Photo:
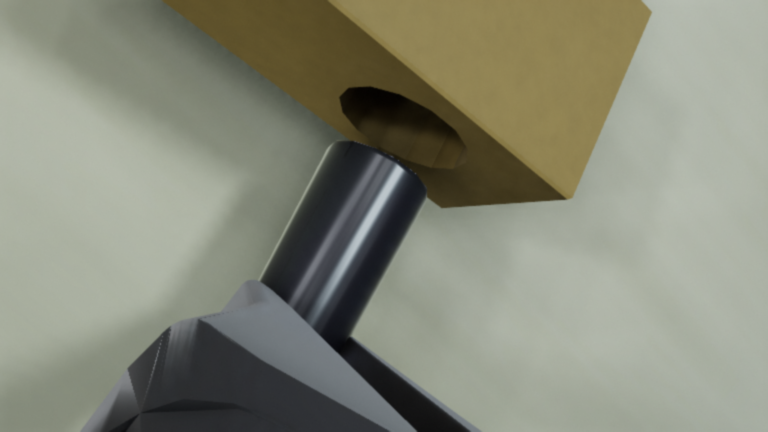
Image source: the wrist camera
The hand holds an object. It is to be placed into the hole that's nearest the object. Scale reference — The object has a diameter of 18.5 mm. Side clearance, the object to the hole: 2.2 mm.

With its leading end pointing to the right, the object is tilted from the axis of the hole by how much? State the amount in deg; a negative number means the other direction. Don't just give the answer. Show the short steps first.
Leading end at [379, 170]
20 mm back along its center line: [322, 275]
If it were straight, that would be at [324, 276]
The difference has a component of 1.6 px to the left
At about 6.31 px/mm, that's 1.6 / 6.31 = 0.3 mm
Its tail end leans asin(0.3 / 20) = 1° that way, so its leading end points to the right
Answer: 1
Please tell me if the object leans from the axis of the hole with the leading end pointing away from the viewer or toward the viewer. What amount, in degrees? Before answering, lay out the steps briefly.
If it were straight, the object would be seen about 70° from end-on
It's seen about 71° from end-on
Its tail end leans 71 - 70 = 1° away from the viewer, so its leading end points toward the viewer
Answer: 1 deg toward
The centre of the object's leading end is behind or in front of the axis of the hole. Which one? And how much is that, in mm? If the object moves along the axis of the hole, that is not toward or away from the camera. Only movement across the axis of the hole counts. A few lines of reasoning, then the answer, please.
Leading end at [379, 170], hole at [402, 129]
Gap along the axis ≈ 6.0 mm
Pushed straight in, it lands at [394, 141]
Its miss has a component of 13.7 px away from the viewer
Scale that way ≈ 2.35 px/mm
Offset = 13.7 / 2.35 = 5.8 mm
Answer: 5.8 mm behind
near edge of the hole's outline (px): [417, 102]
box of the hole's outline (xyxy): [339, 86, 467, 168]
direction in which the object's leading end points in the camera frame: [0.45, -0.85, 0.28]
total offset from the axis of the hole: 5.8 mm
